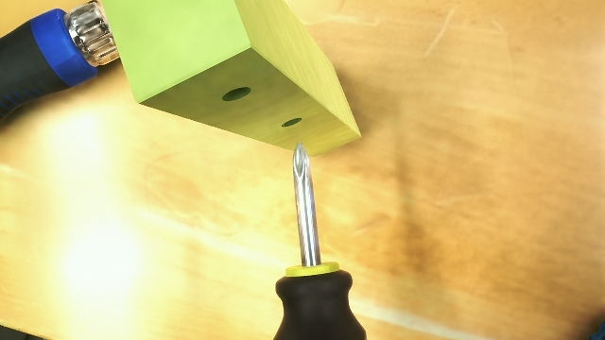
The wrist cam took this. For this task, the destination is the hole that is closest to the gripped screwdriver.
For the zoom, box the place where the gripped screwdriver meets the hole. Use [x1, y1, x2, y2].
[240, 110, 370, 240]
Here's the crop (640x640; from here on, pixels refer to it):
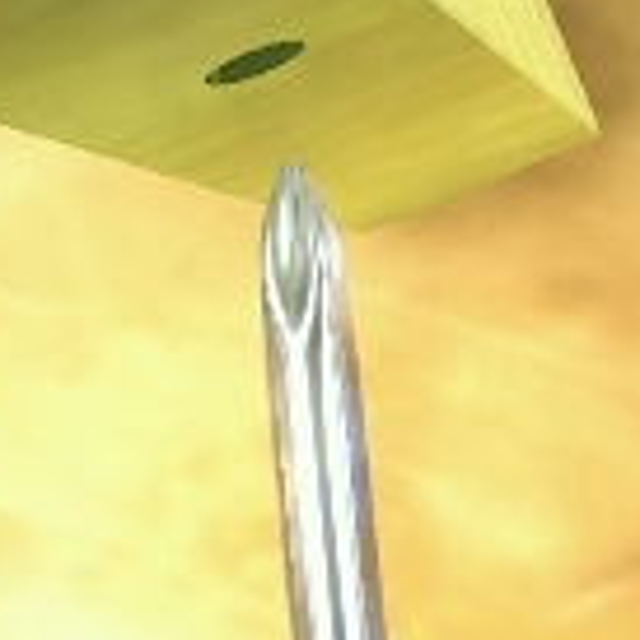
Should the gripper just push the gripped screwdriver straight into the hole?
Not yet. Swing the gripped screwdriver's rear end 15 deg to the right, pivoting on its leading end. Move the gripped screwdriver 4.5 mm nearer to the camera. Then slide it straight in.
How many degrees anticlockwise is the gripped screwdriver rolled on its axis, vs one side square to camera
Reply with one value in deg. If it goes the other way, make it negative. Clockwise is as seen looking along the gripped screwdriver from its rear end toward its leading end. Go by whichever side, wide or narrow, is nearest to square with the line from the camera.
+19
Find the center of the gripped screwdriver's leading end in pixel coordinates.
[292, 164]
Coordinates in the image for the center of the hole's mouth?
[254, 63]
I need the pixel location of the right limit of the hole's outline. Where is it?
[305, 44]
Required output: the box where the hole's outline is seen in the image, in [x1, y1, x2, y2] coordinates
[204, 40, 305, 86]
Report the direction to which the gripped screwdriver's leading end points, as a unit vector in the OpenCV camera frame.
[-0.10, -0.99, 0.14]
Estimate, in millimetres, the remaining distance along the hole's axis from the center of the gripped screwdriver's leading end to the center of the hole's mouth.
6.1 mm
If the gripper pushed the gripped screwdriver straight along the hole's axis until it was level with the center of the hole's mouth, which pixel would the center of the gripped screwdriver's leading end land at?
[259, 79]
